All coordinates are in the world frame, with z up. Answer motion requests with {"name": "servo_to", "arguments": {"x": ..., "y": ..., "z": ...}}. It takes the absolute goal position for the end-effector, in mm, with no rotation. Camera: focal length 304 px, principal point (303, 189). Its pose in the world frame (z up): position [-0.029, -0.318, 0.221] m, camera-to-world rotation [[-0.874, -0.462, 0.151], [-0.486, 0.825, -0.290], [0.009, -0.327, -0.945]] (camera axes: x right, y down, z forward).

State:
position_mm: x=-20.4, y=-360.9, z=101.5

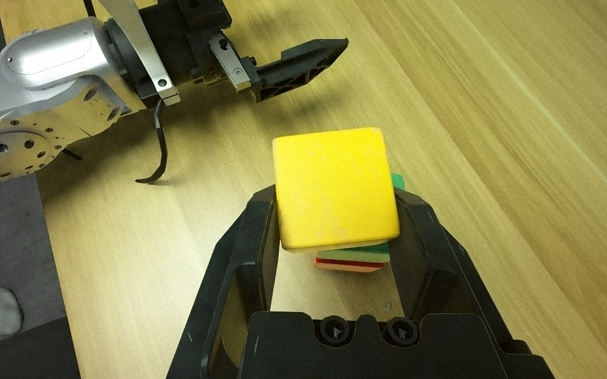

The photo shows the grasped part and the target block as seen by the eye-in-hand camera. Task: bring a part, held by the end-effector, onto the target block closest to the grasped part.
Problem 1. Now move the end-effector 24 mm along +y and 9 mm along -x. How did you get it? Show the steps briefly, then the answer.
Now at x=-20.4, y=-360.9, z=101.5
Move by x=-9.0, y=24.0, z=0.0
x: -20.4 - 9.0 = -29.4
y: -360.9 + 24.0 = -336.9
z: 101.5 + 0.0 = 101.5
Answer: {"name": "servo_to", "arguments": {"x": -29.4, "y": -336.9, "z": 101.5}}
